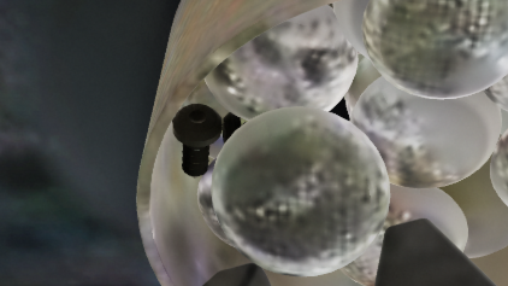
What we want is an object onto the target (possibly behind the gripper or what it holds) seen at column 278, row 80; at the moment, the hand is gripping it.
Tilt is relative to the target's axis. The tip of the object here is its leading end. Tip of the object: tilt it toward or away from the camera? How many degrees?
Toward, 21°
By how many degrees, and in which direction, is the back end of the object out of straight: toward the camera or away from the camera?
21°, toward the camera
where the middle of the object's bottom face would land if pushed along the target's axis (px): (299, 85)
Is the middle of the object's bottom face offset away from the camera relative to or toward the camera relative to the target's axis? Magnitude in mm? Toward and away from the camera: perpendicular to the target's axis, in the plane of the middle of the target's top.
away, 0.6 mm
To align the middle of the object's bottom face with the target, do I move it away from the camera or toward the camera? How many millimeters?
toward, 0.6 mm
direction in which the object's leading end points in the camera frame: [0.11, -0.33, 0.94]
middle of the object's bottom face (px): (300, 189)
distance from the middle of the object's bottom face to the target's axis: 2.2 mm
